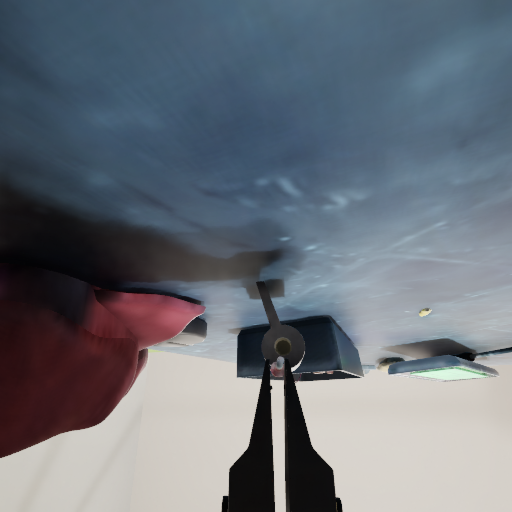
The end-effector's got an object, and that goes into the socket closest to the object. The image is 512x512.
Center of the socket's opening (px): (283, 346)
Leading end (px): (277, 370)
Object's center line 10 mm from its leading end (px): (280, 360)
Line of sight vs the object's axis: 21°
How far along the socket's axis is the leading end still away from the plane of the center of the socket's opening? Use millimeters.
Can't tell exactly when looking along the axis: about 0 to 10 mm. A side view would help.
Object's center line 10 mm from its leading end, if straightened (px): (276, 369)
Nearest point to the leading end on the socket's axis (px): (282, 345)
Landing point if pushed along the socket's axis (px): (278, 371)
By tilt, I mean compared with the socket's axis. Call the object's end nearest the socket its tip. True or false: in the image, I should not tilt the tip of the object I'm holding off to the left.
True
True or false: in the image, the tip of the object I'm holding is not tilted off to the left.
False
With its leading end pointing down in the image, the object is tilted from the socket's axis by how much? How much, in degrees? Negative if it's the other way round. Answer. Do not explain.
18
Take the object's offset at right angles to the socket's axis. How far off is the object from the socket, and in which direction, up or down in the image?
9.3 mm down
